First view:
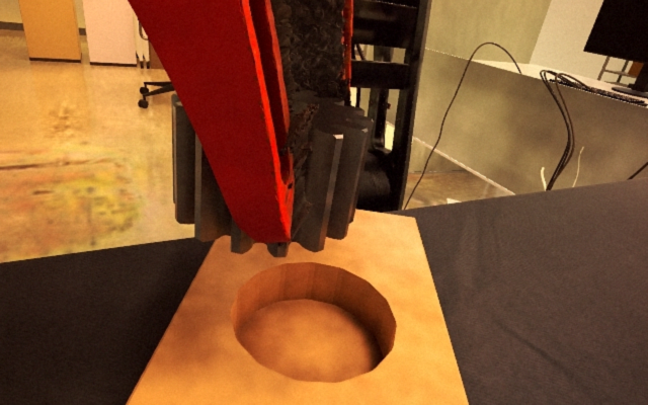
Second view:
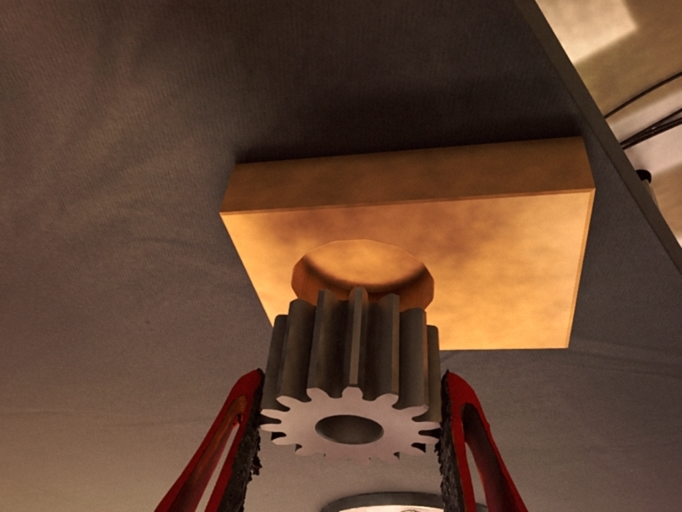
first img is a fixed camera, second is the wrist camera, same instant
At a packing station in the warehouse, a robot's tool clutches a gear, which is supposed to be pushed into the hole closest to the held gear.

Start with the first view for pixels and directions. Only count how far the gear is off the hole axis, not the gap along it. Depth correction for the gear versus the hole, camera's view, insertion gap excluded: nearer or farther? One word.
nearer

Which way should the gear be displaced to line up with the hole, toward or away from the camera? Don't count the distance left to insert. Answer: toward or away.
toward

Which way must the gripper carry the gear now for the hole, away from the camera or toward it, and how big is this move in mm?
Toward the camera, 3.7 mm.

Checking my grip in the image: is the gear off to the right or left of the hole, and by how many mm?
Left, 15.4 mm

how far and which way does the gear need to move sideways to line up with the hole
15.4 mm right

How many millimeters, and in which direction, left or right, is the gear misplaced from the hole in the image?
15.4 mm, left
